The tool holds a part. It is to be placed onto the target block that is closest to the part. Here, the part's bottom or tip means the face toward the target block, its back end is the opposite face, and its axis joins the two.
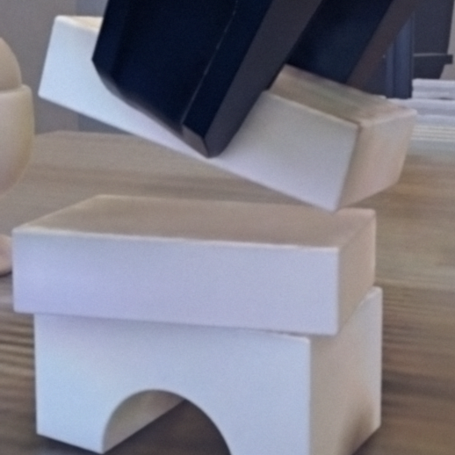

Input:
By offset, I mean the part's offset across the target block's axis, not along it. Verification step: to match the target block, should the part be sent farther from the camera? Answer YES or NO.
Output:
YES
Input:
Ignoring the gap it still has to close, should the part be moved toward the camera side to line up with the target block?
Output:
No
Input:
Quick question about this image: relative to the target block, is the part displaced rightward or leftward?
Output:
It's displaced rightward.
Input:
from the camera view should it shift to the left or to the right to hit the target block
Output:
to the left
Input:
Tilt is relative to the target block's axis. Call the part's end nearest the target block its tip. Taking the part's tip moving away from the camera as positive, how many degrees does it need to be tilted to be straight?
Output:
-7.1°
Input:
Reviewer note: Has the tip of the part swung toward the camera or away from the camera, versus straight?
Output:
The tip has swung 7.1° away from the camera.
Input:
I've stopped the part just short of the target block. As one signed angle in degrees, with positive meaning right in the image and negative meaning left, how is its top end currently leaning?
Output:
13.7°
